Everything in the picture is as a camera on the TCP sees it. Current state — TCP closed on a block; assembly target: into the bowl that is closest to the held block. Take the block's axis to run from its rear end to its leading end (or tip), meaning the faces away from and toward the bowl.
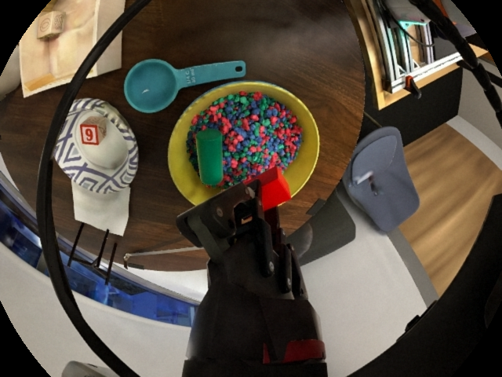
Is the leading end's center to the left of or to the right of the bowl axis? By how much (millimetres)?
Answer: Right, 4.2 mm
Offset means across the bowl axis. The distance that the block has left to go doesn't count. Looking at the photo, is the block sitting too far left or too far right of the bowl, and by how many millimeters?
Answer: Too far right, 4.2 mm
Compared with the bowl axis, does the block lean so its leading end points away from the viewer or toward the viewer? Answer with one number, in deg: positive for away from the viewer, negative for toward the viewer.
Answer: 11
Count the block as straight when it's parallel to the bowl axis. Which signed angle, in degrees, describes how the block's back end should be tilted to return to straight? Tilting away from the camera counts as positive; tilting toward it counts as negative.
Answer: +11°
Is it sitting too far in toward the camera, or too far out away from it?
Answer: Too far out away from it
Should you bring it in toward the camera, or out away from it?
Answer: In toward the camera
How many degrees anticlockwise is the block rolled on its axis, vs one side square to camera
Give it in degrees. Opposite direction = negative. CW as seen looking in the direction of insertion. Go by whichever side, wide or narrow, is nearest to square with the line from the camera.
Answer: 33
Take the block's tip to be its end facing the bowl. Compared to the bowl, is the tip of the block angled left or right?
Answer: Right.
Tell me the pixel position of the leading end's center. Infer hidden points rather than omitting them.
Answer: (260, 186)
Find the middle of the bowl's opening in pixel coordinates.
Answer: (248, 161)
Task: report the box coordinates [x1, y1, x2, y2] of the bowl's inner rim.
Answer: [170, 85, 316, 213]
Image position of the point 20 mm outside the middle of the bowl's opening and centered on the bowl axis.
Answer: (251, 172)
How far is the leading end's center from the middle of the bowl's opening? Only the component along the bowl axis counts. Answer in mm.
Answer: 13.6 mm
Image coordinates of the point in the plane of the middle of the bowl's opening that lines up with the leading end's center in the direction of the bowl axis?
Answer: (257, 179)
